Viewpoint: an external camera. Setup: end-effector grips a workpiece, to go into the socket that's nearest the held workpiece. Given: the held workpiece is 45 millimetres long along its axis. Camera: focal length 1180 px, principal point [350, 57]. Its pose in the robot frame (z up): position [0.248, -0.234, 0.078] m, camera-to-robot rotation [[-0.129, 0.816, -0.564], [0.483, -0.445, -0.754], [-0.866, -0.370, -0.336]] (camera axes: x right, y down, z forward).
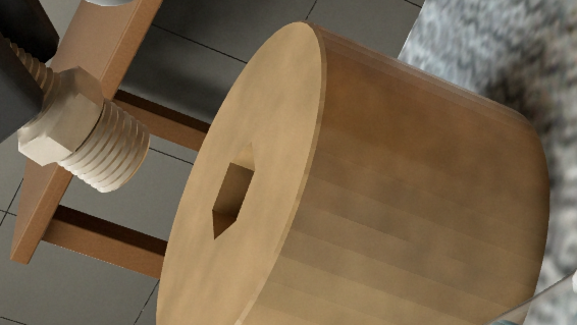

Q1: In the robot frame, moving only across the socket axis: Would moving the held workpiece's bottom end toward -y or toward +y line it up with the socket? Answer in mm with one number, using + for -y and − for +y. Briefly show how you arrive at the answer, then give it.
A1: Move toward the bottom of the picture ≈ -1.4 mm, along [0.88, -0.47, 0.00]
Move away from the viewer ≈ -6.1 mm, along [-0.47, -0.88, 0.00]
y: -1.4 × -0.47 + -6.1 × -0.88 = 6.0 mm
Answer: -6.0
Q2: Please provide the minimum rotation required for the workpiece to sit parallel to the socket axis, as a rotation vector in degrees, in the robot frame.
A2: [18, 5, 0]
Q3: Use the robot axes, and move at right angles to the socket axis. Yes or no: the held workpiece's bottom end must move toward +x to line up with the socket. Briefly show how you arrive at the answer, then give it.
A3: Move toward the bottom of the picture ≈ -1.4 mm, along [0.88, -0.47, 0.00]
Move away from the viewer ≈ -6.1 mm, along [-0.47, -0.88, 0.00]
x: -1.4 × 0.88 + -6.1 × -0.47 = 1.6 mm
Answer: Yes
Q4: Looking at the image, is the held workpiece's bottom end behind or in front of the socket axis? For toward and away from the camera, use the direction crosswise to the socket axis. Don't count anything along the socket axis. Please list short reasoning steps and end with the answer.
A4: Leading end at [125, 159], socket at [232, 190]
Gap along the axis ≈ 17.8 mm
Pushed straight in, it lands at [220, 194]
Its miss has a component of 10.1 px away from the viewer
Scale that way ≈ 1.66 px/mm
Offset = 10.1 / 1.66 = 6.1 mm
Answer: Behind
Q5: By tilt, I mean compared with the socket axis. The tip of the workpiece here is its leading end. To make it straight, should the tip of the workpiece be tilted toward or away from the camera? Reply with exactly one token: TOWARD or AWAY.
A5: TOWARD
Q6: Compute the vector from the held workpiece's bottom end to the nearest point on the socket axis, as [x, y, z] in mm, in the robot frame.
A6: [1.6, 6.0, 0.0]
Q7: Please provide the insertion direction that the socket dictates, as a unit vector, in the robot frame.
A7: [0.00, 0.00, -1.00]
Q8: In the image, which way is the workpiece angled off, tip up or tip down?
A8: Tip down
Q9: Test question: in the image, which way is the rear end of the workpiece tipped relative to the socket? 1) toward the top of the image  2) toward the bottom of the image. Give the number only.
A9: 1
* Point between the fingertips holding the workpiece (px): [28, 96]
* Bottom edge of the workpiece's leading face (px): [103, 193]
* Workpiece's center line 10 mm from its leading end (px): [79, 128]
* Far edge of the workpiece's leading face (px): [110, 152]
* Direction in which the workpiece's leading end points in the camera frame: [0.66, 0.56, 0.50]
